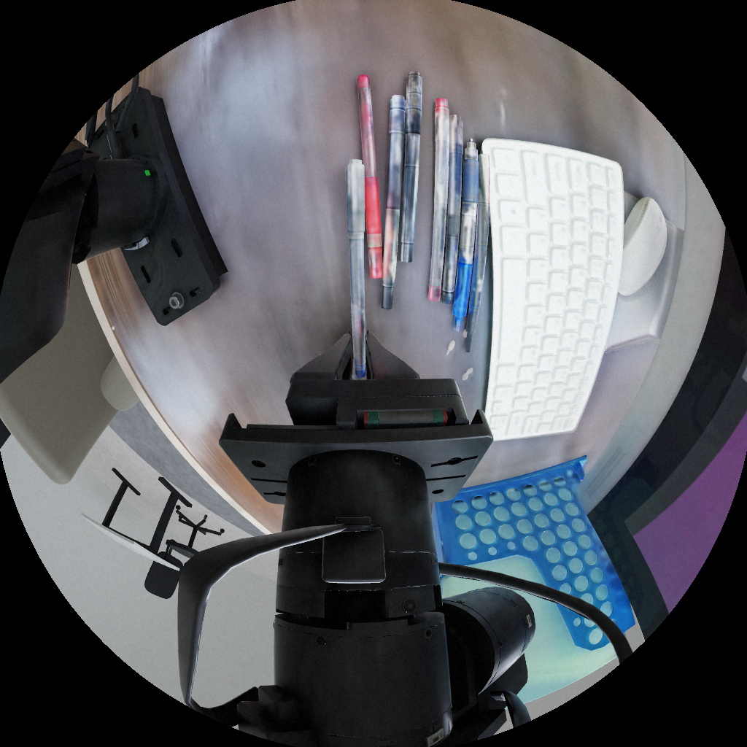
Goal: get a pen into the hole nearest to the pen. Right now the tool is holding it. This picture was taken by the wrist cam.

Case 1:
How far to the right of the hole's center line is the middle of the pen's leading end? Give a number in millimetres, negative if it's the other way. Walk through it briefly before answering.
Leading end at x=360, y=375, hole at x=358, y=376
Gap along the axis ≈ 3.1 mm
Pushed straight in, it lands at x=360, y=378
Its miss has a component of 2.3 px right
Scale that way ≈ 1.35 px/mm
Offset = 2.3 / 1.35 = 1.7 mm
=> 1.7

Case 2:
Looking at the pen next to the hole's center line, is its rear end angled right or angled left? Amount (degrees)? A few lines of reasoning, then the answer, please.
Leading end at x=360, y=375
50 mm back along its center line: x=358, y=311
If it were straight, that would be at x=358, y=310
The difference has a component of 0.2 px left
At about 1.59 px/mm, that's 0.2 / 1.59 = 0.1 mm
Its rear end leans asin(0.1 / 50) = 0° that way
=> 0°

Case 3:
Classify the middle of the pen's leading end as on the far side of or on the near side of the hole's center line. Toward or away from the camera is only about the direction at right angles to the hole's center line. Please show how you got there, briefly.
Leading end at x=360, y=375, hole at x=358, y=376
Gap along the axis ≈ 3.1 mm
Pushed straight in, it lands at x=360, y=378
Its miss has a component of 2.5 px to the near side
Scale that way ≈ 0.79 px/mm
Offset = 2.5 / 0.79 = 3.2 mm
=> near side

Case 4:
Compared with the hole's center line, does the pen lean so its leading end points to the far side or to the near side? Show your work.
If it were straight, the pen would be seen about 55° from end-on
It's seen about 53° from end-on
Its rear end leans 55 - 53 = 2° to the near side, so its leading end points to the far side
=> far side

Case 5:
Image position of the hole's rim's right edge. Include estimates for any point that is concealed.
x=364, y=376

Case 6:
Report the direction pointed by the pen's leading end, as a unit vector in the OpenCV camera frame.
[0.00, 0.80, 0.60]

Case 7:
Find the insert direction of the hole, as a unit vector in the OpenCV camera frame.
[0.00, 0.82, 0.57]
